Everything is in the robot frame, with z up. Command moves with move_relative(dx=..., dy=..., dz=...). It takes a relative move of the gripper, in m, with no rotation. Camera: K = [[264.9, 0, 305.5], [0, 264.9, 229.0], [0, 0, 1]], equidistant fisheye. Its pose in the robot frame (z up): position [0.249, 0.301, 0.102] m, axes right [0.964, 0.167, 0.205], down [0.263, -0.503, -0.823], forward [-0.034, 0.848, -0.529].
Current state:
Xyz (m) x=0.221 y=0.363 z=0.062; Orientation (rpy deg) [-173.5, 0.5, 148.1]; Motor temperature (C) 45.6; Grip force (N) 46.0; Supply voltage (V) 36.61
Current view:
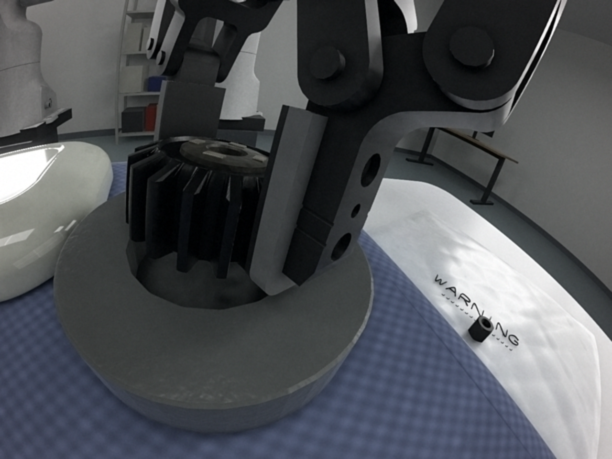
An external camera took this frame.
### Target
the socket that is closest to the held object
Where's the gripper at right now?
x=0.221 y=0.363 z=0.062
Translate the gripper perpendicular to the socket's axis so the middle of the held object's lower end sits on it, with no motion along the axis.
move_relative(dx=0.000, dy=-0.001, dz=0.000)
